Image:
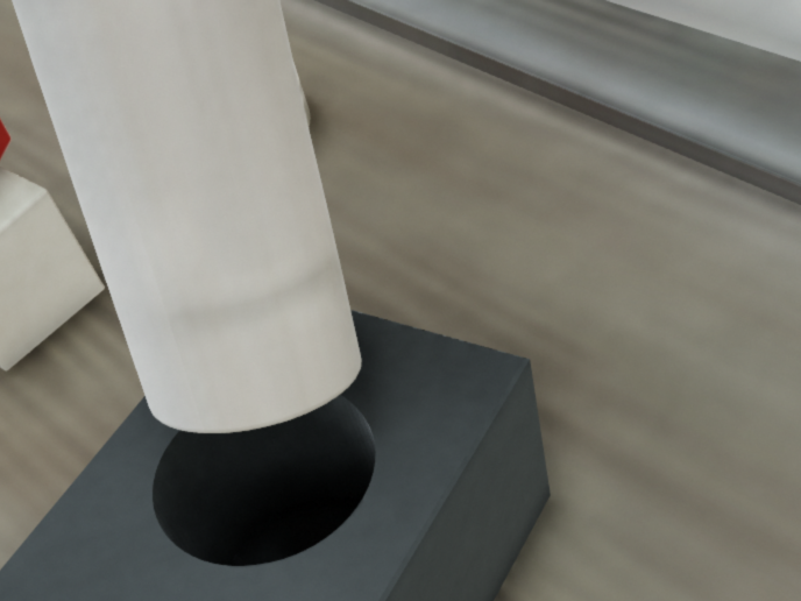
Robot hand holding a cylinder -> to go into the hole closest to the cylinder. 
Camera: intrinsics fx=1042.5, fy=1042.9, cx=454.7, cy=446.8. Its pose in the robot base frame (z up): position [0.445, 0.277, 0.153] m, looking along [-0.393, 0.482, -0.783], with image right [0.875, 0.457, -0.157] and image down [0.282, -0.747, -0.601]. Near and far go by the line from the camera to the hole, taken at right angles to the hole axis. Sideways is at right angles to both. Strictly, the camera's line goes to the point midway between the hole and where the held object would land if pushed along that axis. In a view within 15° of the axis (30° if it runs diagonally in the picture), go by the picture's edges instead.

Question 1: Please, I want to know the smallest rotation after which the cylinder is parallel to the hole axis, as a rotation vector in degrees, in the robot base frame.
[20, 11, 0]
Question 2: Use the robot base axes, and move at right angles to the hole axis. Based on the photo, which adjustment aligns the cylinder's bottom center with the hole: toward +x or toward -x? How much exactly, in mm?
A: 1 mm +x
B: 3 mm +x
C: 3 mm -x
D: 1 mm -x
B
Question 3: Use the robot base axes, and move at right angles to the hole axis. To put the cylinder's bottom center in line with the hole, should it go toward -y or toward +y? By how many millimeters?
8 mm -y
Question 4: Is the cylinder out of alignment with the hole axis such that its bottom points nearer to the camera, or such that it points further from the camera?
nearer
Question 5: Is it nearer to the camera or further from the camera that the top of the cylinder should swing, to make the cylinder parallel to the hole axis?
nearer
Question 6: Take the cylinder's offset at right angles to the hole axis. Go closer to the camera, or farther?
Closer.
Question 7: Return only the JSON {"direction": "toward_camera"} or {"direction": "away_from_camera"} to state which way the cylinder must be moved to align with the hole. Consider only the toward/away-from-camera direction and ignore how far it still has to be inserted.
{"direction": "toward_camera"}
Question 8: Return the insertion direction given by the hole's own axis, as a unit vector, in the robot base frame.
[0.00, 0.00, -1.00]
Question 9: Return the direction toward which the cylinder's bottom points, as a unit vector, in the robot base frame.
[0.19, -0.35, -0.92]
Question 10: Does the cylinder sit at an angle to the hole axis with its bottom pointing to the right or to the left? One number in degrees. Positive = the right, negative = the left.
-10
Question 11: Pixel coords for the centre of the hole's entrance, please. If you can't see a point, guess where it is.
(263, 468)
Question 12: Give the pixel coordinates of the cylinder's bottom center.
(257, 384)
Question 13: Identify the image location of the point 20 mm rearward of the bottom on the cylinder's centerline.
(219, 245)
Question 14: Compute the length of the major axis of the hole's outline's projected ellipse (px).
231
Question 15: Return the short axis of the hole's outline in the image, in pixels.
172
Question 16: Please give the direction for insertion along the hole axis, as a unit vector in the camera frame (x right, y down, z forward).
[0.16, 0.60, 0.78]
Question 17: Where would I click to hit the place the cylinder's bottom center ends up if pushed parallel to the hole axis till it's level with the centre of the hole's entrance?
(274, 419)
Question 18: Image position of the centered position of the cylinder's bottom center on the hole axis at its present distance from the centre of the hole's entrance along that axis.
(245, 433)
